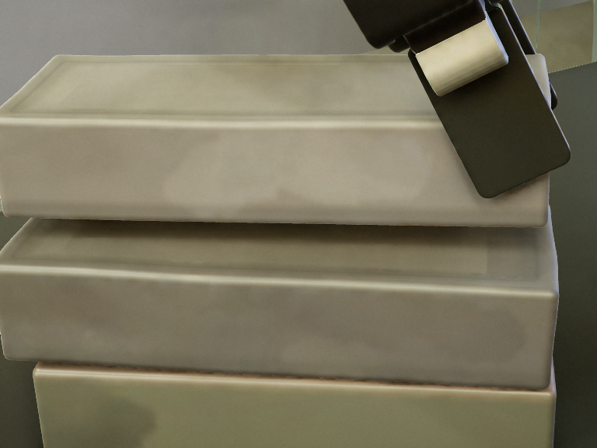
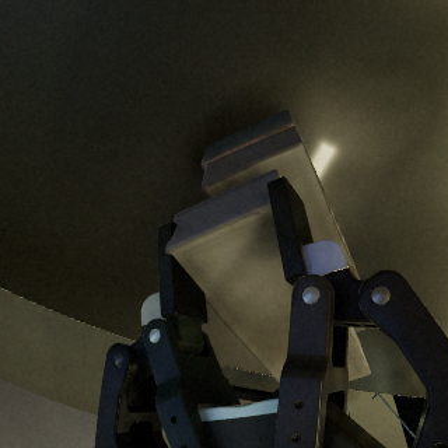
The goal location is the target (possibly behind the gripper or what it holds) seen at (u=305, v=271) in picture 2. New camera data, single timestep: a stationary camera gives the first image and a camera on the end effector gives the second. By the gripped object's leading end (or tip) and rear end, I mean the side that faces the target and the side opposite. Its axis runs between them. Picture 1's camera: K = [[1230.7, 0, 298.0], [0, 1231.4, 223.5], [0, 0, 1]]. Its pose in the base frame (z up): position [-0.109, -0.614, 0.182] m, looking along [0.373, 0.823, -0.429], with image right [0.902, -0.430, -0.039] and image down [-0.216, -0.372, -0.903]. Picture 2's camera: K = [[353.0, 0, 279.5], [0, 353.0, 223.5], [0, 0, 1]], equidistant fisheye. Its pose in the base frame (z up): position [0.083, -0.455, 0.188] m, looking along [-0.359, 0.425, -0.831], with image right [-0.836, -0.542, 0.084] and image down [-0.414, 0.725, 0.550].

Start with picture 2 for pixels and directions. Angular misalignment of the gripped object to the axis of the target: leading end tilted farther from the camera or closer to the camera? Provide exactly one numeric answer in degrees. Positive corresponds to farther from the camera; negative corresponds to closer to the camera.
-0.3

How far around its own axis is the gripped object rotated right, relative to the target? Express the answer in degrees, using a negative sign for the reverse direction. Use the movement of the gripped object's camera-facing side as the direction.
-0.8

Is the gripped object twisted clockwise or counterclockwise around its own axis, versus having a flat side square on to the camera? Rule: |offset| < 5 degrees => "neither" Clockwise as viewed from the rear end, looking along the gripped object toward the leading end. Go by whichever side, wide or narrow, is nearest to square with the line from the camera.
counterclockwise

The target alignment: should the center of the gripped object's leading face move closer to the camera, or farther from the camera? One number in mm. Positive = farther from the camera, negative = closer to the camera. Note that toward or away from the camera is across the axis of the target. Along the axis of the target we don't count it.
-3.9

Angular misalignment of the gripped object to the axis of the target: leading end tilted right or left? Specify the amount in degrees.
left, 0.9 degrees

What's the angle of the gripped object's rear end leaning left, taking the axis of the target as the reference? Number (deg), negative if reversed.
-0.9
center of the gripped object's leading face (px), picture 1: [281, 183]
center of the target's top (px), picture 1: [277, 232]
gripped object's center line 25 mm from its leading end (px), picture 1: [276, 87]
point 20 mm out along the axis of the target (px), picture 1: [273, 156]
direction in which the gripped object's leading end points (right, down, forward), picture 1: [0.05, 0.90, 0.44]
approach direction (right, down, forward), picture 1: [0.04, 0.90, 0.43]
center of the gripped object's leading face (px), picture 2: [284, 291]
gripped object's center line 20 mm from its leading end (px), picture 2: [289, 320]
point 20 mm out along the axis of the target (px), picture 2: [311, 299]
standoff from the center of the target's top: 7.5 mm
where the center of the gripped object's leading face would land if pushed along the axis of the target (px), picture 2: [282, 281]
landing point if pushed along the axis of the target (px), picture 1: [283, 210]

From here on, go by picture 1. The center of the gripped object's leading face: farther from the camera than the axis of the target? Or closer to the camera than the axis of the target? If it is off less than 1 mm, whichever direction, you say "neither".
farther

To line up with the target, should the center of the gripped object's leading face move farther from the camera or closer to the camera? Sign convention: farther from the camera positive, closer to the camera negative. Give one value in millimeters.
-12.8
